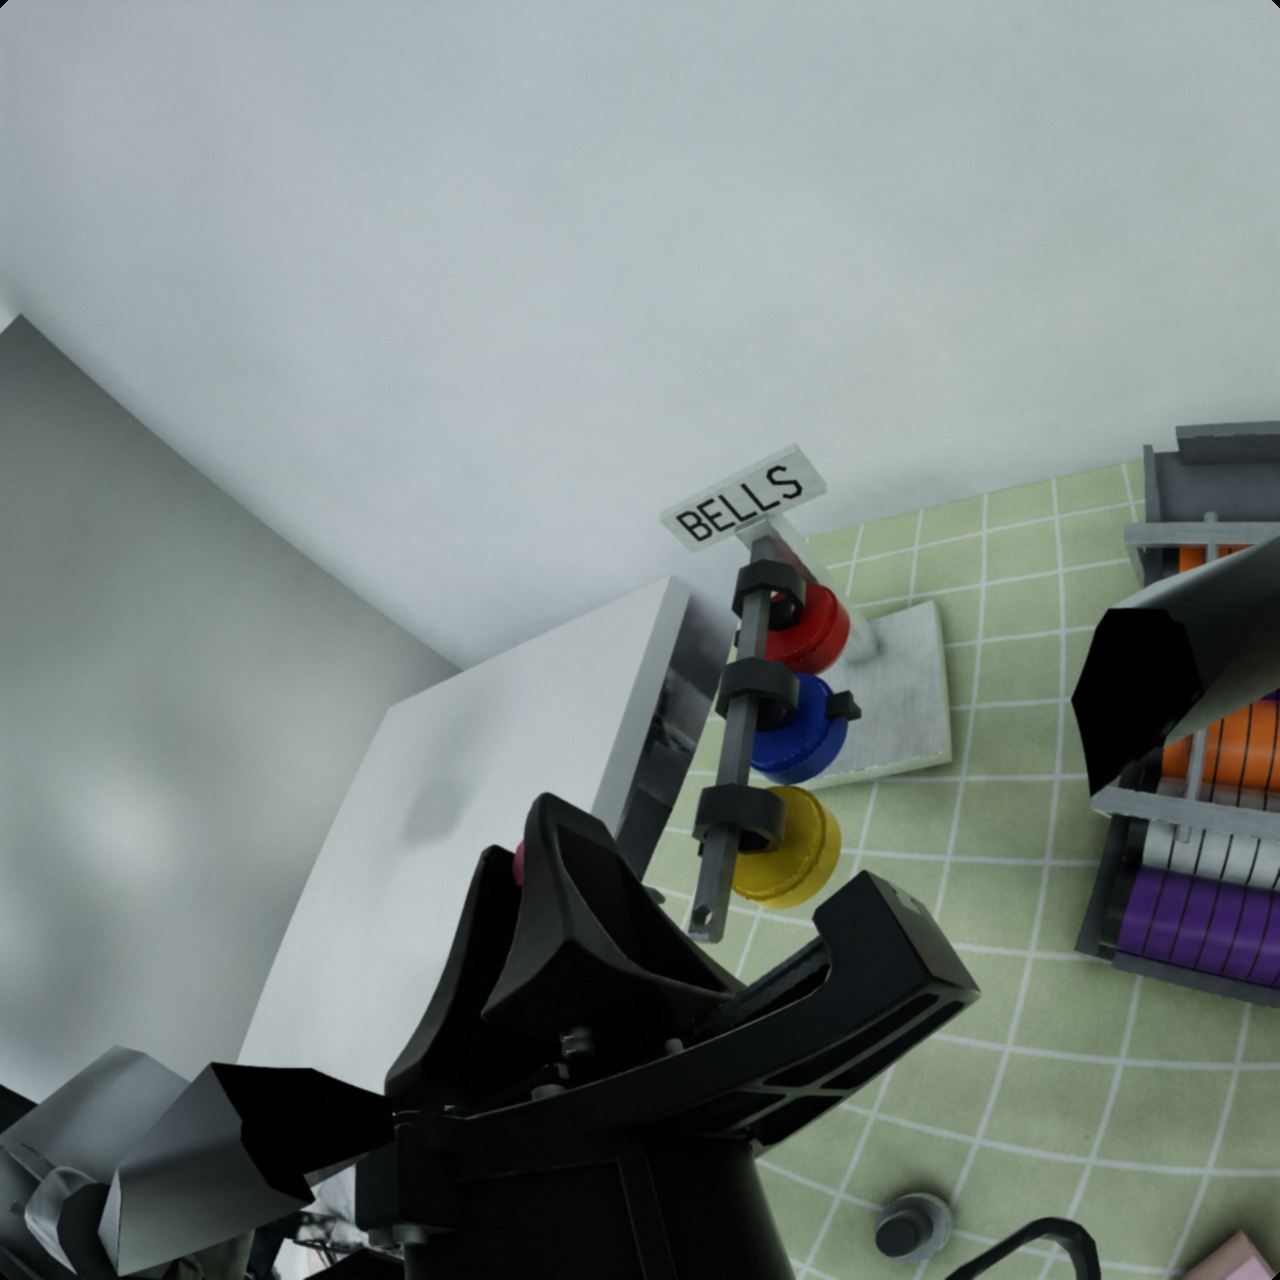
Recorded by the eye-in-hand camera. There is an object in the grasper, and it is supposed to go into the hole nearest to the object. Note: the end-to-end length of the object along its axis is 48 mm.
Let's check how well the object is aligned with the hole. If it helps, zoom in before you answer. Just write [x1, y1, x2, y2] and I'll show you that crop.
[630, 860, 730, 960]
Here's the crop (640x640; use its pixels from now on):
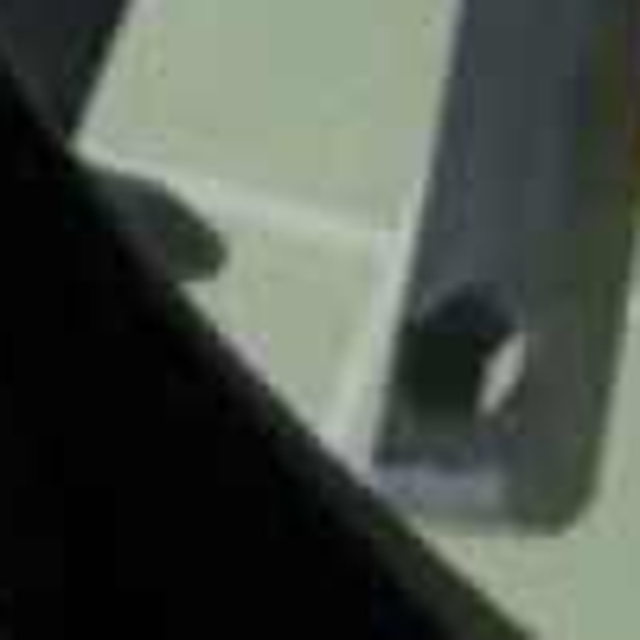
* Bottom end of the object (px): (214, 257)
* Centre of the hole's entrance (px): (460, 353)
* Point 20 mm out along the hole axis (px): (196, 235)
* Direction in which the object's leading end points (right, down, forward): [0.72, 0.46, 0.51]
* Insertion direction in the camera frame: [0.66, 0.56, 0.51]
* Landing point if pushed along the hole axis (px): (420, 349)
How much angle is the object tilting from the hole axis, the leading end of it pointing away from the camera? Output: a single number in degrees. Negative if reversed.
-2
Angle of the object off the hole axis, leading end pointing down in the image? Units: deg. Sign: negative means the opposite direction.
-6
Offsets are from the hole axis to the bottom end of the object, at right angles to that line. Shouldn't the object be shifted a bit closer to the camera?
Yes
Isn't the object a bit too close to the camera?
No
